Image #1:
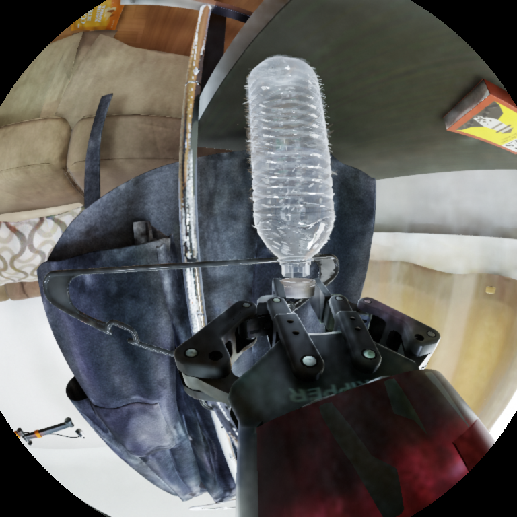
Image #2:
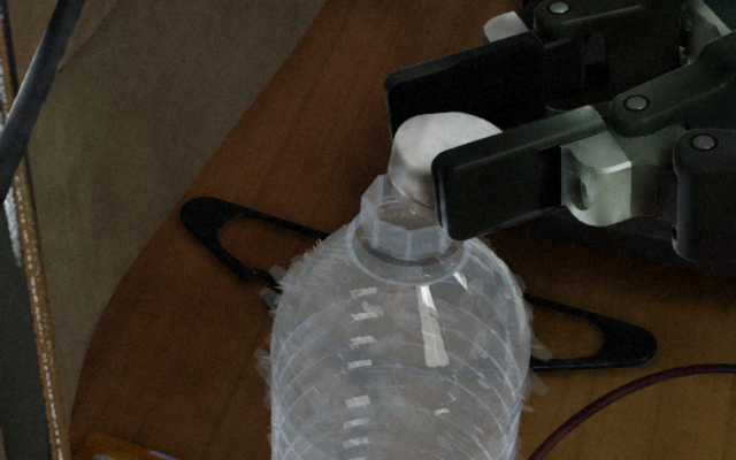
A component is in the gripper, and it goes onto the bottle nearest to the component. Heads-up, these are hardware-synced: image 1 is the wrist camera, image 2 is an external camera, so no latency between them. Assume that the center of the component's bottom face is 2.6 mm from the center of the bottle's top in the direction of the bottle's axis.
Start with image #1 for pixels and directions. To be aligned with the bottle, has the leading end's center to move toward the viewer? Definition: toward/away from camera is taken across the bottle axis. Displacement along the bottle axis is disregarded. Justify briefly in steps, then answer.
Image #1: leading end at (297, 280), bottle at (295, 274)
Image #2: leading end at (447, 185), bottle at (411, 201)
Let g be the gap along the axis, d the offset away from image #1's camera, and s the offset to the right in image #1
s ≈ 1.5 mm
In image #1 it looks 4.4 mm out along the axis: 0.98 g - 0.21 d = 4.4
In image #2 it looks 8.0 mm across the axis (right is positive): -0.84 d + 0.55 s = 8.0
Solving: g = 2.7 mm, d = -8.5 mm
So: no
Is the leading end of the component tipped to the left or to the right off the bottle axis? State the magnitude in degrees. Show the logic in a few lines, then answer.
Leading end at (297, 280)
10 mm back along its center line: (297, 292)
If it were straight, that would be at (297, 292)
The difference has a component of 0.3 px to the left
At about 1.25 px/mm, that's 0.3 / 1.25 = 0.2 mm
Its back end leans asin(0.2 / 10) = 1° that way, so its leading end points to the right
So: 1 degree right
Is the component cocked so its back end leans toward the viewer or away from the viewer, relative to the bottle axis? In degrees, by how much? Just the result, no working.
6 degrees toward
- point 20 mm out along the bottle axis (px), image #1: (295, 297)
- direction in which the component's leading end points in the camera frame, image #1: [0.00, -1.00, -0.03]
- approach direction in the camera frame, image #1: [-0.04, -0.99, -0.13]
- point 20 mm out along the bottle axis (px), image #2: (417, 132)
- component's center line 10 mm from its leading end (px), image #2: (454, 150)
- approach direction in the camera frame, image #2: [-0.04, 0.74, 0.67]
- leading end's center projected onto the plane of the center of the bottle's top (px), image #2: (447, 194)
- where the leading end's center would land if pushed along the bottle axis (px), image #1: (297, 276)
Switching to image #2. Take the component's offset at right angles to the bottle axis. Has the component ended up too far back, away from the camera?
Yes
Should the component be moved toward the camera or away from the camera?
toward the camera
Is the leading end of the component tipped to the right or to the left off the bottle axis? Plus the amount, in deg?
4 degrees left
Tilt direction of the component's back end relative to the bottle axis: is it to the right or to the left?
right
